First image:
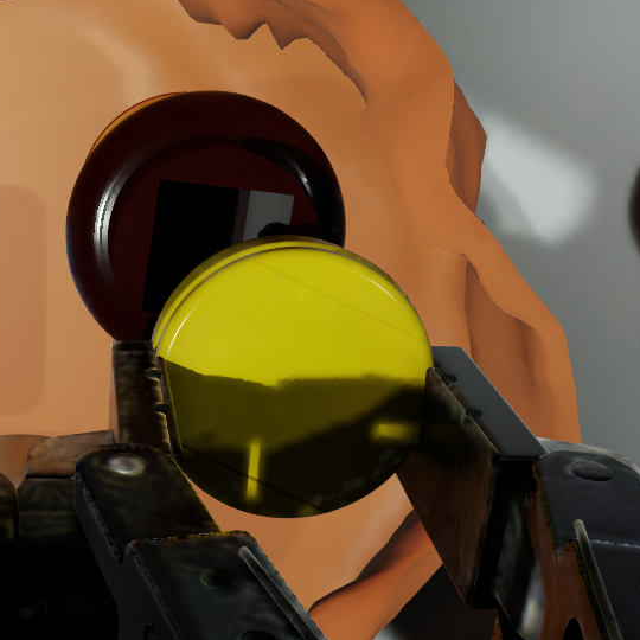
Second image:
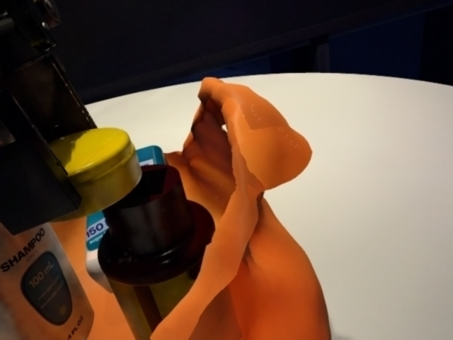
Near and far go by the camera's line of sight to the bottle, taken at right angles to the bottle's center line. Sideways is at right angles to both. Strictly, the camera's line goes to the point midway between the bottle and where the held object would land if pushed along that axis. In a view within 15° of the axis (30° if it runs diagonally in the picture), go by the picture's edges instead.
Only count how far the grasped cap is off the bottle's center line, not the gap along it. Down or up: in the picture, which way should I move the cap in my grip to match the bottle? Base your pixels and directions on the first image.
up
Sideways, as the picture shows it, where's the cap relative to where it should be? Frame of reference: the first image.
Too far right
